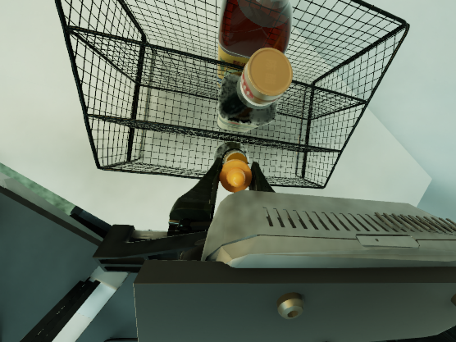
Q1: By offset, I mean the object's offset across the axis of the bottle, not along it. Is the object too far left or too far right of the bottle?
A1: left

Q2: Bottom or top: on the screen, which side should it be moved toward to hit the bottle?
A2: top

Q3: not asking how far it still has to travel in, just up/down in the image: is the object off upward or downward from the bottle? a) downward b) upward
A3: a

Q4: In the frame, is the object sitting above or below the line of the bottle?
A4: Below

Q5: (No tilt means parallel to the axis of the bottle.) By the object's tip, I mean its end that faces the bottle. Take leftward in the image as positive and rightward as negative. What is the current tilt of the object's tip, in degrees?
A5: -3°

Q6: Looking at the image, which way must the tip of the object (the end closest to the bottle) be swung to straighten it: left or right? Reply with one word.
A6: left

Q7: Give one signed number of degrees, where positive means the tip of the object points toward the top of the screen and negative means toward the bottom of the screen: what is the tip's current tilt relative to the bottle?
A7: -4

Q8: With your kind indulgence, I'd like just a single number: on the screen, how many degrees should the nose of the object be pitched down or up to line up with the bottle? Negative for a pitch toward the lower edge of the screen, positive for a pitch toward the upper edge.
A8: +4°
